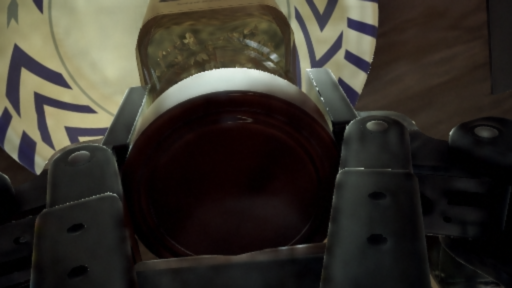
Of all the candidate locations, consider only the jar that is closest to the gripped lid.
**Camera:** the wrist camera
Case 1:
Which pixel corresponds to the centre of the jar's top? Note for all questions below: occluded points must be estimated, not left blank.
[227, 135]
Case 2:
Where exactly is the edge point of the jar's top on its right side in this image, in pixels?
[304, 123]
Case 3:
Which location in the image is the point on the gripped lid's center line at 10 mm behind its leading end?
[235, 190]
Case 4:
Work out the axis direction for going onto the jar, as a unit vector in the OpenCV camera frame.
[-0.12, -0.48, 0.87]
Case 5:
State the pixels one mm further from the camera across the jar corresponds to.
3.7
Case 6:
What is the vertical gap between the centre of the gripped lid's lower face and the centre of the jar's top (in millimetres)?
14.2
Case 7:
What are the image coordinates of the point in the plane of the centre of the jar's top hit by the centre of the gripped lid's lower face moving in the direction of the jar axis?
[229, 133]
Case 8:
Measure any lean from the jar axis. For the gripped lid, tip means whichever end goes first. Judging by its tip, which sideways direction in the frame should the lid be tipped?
Left
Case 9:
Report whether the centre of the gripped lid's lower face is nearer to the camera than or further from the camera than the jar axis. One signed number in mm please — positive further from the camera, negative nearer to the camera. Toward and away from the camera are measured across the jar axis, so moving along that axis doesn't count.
-0.5
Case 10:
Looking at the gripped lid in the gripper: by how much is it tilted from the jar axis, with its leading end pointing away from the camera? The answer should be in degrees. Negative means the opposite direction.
1.1
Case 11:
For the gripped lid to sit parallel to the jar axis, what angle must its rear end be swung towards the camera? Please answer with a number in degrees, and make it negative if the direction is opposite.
-1.1
